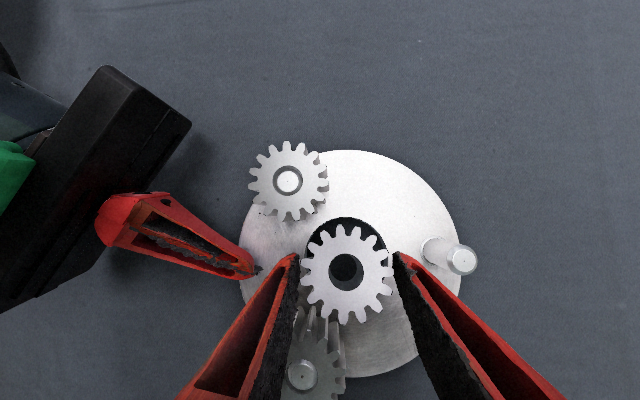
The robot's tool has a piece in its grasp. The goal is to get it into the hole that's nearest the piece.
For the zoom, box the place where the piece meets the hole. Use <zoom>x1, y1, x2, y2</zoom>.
<zoom>270, 160, 450, 340</zoom>
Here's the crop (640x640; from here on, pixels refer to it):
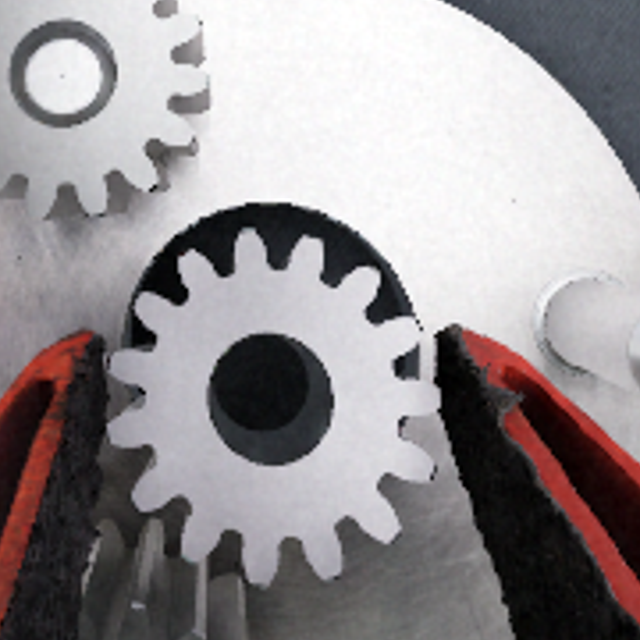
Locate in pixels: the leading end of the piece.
(260, 380)
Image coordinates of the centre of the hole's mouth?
(269, 350)
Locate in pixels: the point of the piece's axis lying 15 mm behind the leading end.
(265, 389)
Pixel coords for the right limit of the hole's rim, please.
(418, 352)
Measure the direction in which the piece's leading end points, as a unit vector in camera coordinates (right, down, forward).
[0.07, 0.26, 0.96]
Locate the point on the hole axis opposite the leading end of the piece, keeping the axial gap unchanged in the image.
(273, 362)
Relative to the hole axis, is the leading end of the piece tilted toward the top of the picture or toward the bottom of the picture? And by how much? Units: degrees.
10 deg down
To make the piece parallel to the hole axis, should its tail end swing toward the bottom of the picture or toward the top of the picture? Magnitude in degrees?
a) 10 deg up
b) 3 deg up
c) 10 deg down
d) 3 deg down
c
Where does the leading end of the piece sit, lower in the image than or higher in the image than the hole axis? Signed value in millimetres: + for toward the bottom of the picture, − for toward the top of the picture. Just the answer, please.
3.0
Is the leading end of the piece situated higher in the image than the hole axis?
no
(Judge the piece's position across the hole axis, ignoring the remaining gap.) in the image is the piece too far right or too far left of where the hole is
too far left
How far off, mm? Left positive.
2.1 mm
